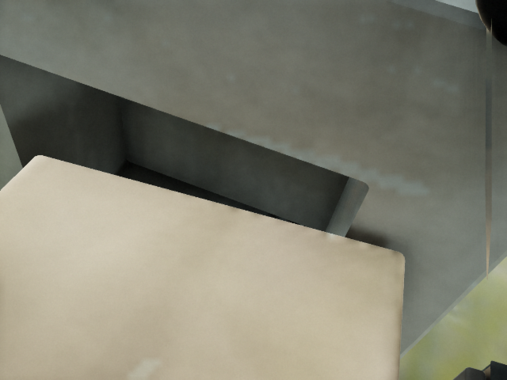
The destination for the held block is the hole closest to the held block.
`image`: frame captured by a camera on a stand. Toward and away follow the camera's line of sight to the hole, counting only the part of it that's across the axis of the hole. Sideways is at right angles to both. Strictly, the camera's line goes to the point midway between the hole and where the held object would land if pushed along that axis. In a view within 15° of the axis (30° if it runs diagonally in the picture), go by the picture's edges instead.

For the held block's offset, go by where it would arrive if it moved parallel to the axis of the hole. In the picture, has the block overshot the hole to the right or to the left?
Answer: It has overshot to the right.

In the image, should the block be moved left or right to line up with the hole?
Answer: Left

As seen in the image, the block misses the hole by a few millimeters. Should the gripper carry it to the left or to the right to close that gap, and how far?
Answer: To the left, 13.6 mm

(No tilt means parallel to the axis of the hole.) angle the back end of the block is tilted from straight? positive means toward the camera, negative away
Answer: +7°

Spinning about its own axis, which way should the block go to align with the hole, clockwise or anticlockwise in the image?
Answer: It should go clockwise.

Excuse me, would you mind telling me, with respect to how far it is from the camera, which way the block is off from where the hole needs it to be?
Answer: Too far from the camera

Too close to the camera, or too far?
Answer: Too far.
